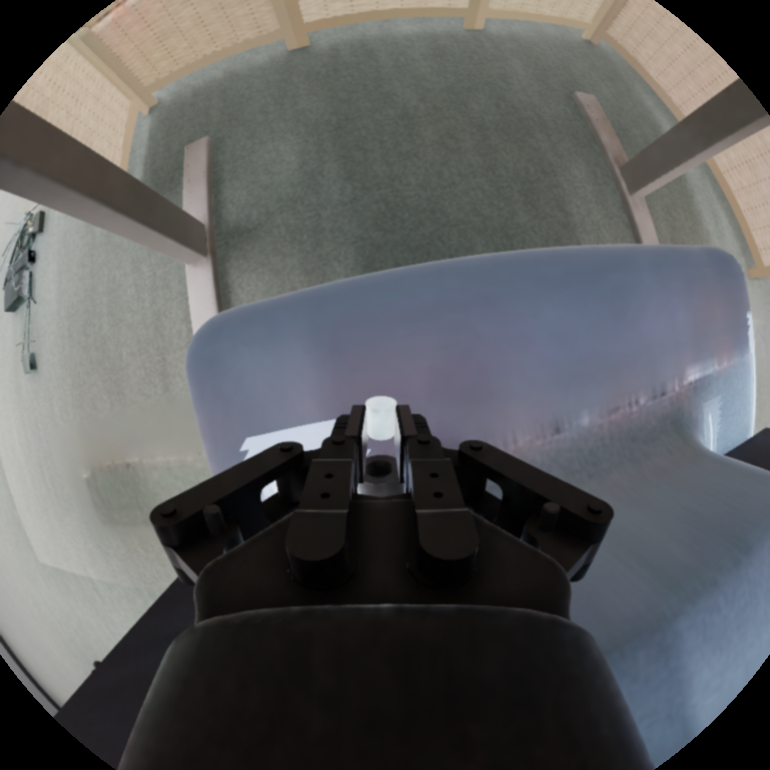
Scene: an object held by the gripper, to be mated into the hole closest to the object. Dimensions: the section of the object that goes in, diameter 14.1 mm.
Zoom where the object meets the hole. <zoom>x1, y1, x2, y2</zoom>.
<zoom>320, 410, 440, 530</zoom>
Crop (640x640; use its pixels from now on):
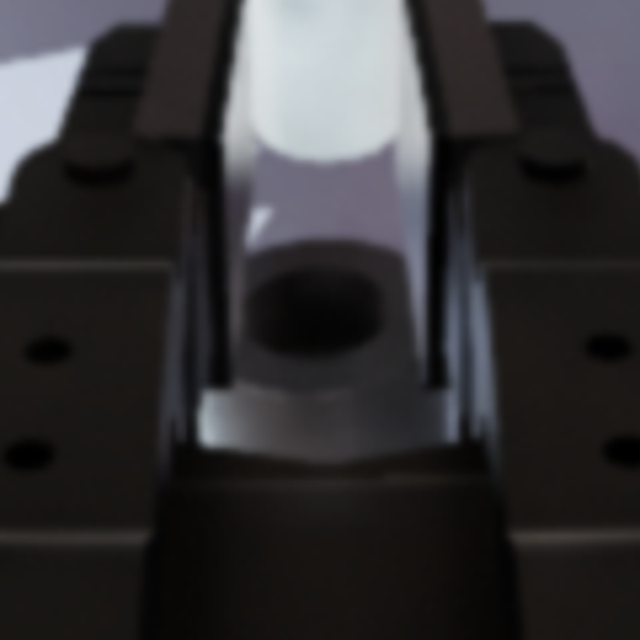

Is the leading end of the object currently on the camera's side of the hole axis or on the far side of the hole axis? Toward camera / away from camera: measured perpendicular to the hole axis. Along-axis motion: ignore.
camera's side

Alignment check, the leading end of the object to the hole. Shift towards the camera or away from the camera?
away

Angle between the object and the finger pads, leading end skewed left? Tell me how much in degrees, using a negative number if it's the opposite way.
0

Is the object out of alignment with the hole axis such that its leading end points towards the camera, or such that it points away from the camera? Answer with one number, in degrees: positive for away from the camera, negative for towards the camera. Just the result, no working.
-1

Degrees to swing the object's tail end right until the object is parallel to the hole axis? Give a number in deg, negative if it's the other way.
-4

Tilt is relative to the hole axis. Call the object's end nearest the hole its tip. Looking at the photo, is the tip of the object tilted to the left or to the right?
To the left.
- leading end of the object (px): (327, 127)
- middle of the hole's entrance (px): (315, 311)
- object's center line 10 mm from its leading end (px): (326, 32)
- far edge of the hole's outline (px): (311, 267)
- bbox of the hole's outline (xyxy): [240, 267, 390, 358]
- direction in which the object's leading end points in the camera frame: [0.00, 0.93, 0.37]
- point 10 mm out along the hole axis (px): (307, 232)
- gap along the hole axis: 24 mm
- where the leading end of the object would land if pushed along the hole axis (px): (343, 330)
